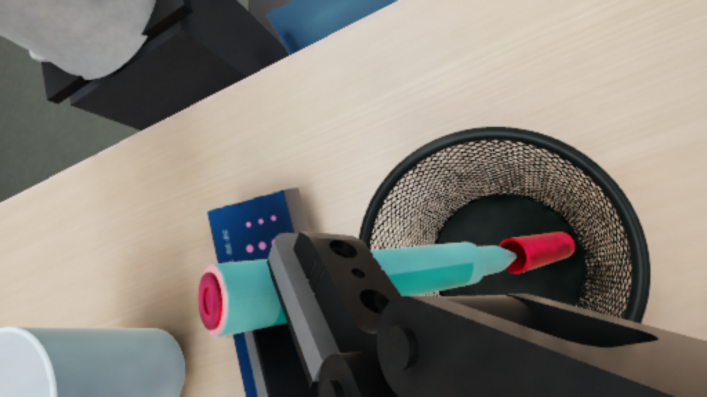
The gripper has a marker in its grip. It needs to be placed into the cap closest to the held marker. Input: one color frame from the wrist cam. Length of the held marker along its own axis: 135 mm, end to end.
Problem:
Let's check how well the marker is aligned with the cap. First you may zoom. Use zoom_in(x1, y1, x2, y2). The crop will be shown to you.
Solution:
zoom_in(430, 190, 570, 330)
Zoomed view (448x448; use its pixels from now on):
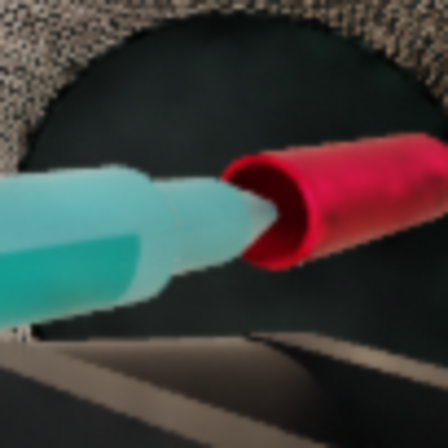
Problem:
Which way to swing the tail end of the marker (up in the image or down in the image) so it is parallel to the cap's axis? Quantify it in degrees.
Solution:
2° down
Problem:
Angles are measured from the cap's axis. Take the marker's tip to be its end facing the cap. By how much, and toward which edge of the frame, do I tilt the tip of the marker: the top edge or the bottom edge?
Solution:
2° toward the top edge
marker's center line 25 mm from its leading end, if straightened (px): (152, 239)
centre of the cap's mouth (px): (263, 212)
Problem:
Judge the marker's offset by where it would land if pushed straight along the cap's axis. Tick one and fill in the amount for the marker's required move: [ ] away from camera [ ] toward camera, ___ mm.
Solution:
Away from camera, 5 mm
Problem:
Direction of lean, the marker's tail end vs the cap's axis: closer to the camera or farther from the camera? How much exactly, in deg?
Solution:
7° closer
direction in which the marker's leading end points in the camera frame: [0.76, 0.02, 0.65]
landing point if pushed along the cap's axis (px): (292, 206)
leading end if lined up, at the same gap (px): (238, 217)
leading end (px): (267, 212)
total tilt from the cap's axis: 7°
